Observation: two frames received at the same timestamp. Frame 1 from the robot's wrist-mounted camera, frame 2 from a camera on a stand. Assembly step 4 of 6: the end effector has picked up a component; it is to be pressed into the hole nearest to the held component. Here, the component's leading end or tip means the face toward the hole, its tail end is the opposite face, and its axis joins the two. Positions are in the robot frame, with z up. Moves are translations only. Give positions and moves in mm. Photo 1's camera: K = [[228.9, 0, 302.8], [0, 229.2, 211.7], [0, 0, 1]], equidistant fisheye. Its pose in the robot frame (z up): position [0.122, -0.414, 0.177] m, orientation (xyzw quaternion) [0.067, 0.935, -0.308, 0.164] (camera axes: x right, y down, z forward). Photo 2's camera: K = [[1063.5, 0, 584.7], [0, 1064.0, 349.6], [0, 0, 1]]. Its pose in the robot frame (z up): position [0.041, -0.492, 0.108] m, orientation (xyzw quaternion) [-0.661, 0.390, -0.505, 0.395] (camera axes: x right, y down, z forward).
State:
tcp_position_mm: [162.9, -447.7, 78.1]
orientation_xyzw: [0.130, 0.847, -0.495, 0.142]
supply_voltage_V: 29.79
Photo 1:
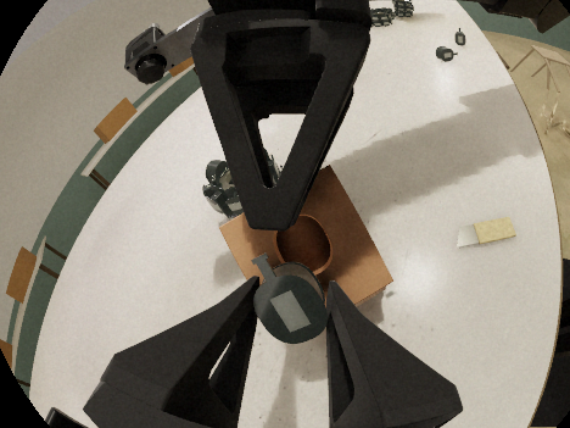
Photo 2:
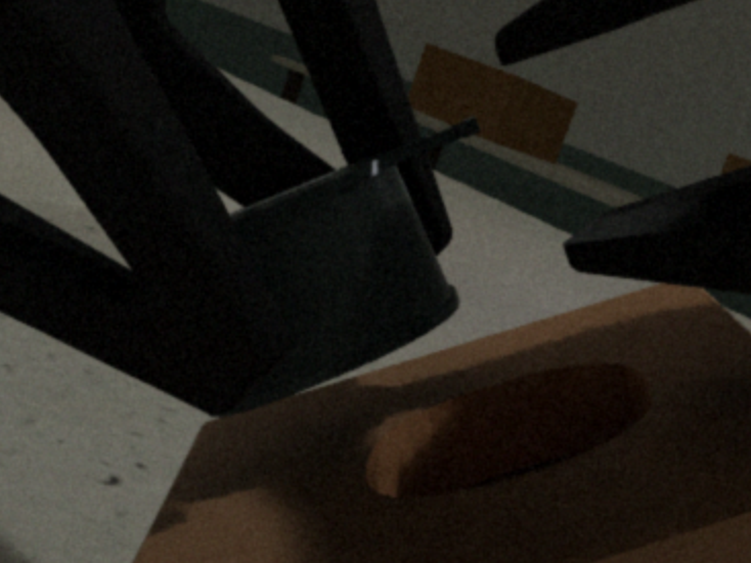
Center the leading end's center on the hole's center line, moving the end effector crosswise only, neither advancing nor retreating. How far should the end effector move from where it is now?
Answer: [-8.8, -19.1, 10.1]
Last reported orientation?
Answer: [0.130, 0.847, -0.495, 0.142]
